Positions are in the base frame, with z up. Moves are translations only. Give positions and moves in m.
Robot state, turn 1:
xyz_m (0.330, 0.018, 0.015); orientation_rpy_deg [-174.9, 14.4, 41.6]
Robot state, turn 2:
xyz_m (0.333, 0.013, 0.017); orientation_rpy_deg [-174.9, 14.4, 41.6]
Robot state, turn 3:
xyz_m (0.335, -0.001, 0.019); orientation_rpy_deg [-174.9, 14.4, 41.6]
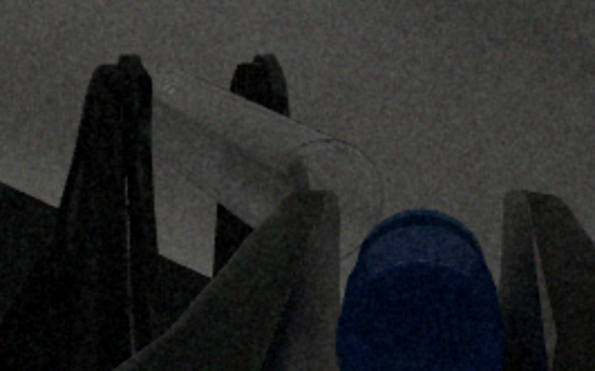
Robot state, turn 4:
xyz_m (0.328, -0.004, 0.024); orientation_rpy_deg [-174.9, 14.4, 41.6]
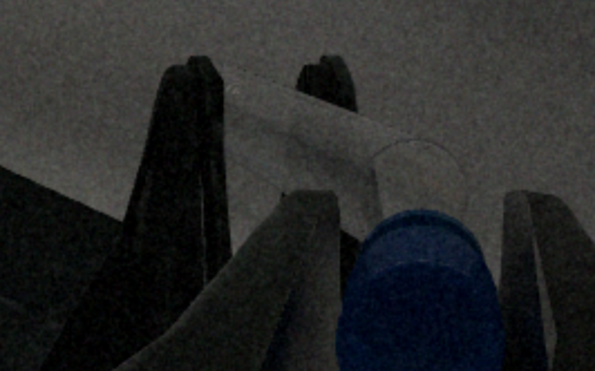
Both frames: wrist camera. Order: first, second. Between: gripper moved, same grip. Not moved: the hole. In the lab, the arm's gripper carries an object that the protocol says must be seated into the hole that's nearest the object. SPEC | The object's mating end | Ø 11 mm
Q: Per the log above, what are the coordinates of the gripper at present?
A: (0.328, -0.004, 0.024)
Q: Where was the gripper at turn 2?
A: (0.333, 0.013, 0.017)
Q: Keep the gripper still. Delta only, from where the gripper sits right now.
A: (0.000, 0.000, 0.000)
